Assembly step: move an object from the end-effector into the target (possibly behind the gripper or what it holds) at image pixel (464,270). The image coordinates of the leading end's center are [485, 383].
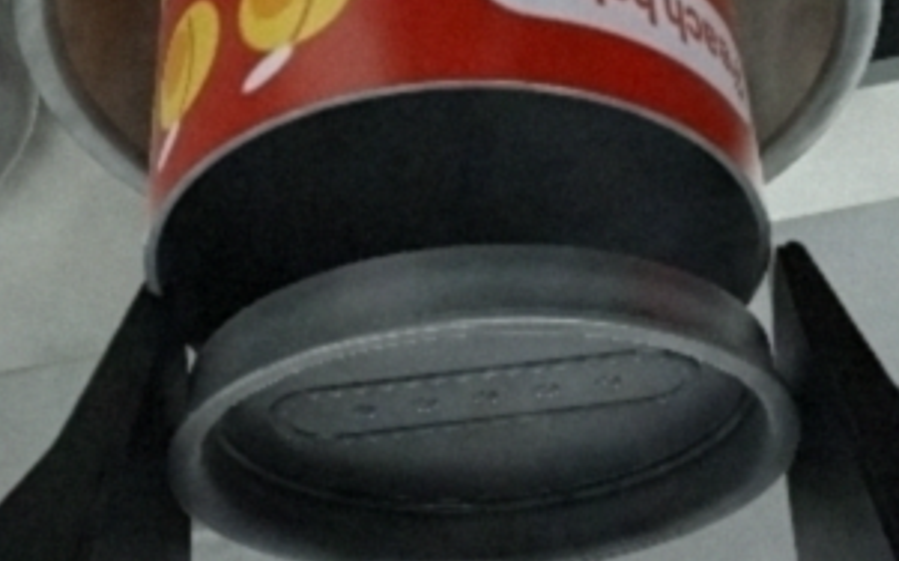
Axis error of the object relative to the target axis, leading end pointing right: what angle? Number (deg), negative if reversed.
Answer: 0
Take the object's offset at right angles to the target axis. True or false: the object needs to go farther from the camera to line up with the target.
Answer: False
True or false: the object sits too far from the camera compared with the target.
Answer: True
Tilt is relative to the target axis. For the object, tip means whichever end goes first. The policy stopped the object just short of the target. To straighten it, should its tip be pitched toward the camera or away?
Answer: Its tip should be pitched away from the camera.
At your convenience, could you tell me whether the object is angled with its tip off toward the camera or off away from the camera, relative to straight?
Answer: Toward
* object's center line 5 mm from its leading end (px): [487, 426]
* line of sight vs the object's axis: 64°
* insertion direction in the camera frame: [-0.11, -0.85, 0.52]
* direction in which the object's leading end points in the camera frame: [-0.10, -0.88, 0.47]
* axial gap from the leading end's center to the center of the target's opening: 9 mm
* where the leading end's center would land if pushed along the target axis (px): [480, 311]
